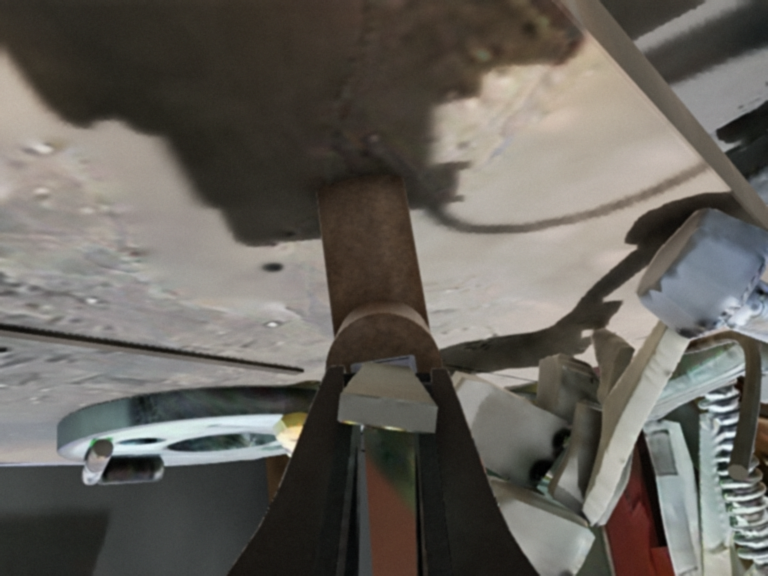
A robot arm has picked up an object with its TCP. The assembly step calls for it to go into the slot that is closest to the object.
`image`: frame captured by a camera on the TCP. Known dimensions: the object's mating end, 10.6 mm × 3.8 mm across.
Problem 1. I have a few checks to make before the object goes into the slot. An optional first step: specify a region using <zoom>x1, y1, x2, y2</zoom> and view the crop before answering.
<zoom>330, 340, 460, 470</zoom>
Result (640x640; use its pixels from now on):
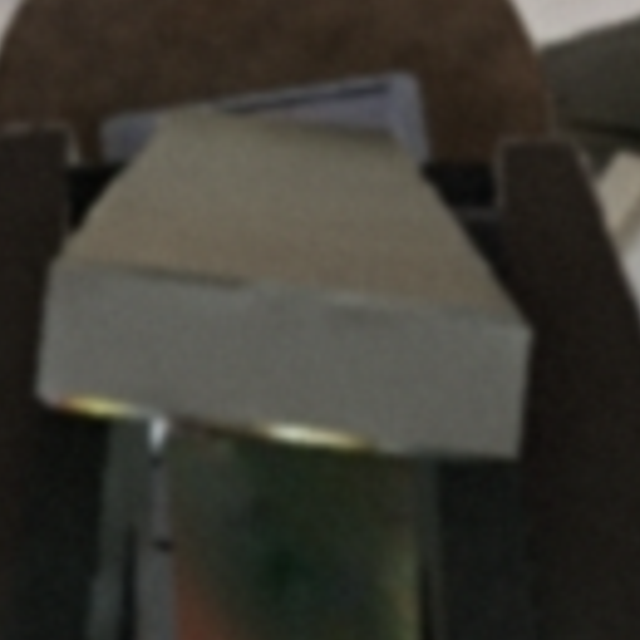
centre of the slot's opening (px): (266, 158)
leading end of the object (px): (278, 165)
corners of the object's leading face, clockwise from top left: (165, 105), (400, 130), (391, 225), (155, 200)
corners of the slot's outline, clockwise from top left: (120, 124), (396, 82), (413, 192), (137, 233)
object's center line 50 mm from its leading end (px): (278, 351)
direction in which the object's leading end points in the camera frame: [0.00, 0.03, 1.00]
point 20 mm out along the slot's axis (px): (267, 268)
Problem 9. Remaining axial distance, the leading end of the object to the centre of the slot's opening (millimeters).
Unclear when looking along the axis: probably 0 to 7 mm. A look from the side would help.
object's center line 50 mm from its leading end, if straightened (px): (286, 549)
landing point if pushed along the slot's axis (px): (277, 150)
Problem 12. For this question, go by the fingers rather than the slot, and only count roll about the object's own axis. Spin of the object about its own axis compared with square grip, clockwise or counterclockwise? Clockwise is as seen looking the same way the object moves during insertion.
clockwise
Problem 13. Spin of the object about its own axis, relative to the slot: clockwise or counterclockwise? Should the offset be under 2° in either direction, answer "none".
clockwise
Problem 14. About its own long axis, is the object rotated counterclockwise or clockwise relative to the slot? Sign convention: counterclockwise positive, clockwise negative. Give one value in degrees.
-15
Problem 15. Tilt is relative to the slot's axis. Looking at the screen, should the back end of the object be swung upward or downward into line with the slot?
downward
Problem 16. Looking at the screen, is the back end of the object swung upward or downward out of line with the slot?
upward
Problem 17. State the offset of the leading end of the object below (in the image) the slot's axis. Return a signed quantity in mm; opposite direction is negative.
-0.3
